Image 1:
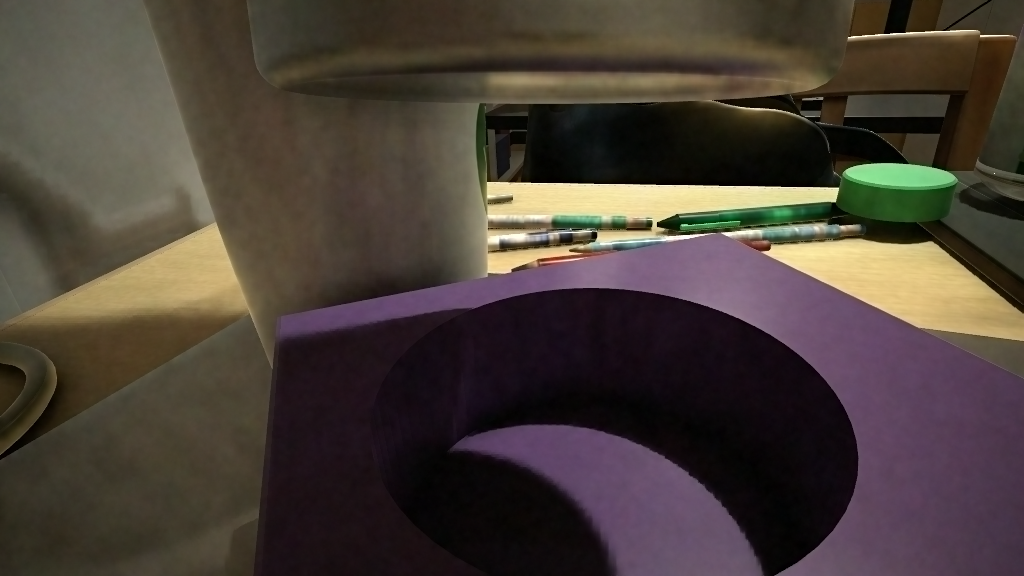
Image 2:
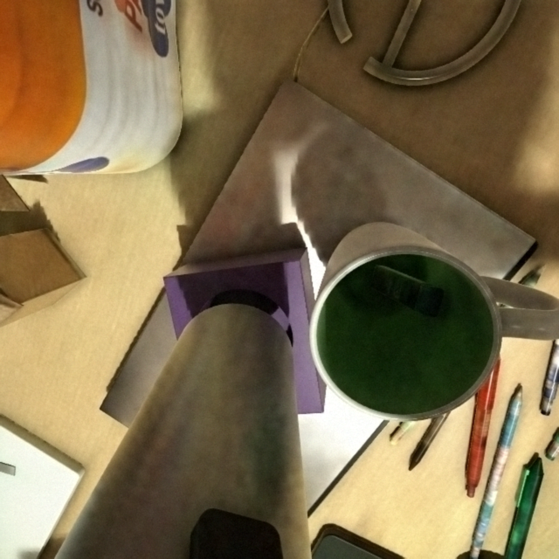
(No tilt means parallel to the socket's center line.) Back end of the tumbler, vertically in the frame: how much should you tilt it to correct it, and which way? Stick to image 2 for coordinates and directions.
4.5°, up
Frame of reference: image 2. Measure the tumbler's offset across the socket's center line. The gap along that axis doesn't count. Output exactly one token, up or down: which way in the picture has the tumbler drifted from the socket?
up
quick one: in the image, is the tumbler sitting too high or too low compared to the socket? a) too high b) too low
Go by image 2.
a
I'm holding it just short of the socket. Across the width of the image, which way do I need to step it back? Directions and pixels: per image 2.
To the left.
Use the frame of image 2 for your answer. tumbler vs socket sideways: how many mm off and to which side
7.1 mm, right
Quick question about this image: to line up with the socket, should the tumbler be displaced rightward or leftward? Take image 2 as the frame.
It should be displaced leftward.
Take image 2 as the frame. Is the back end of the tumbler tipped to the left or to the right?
right
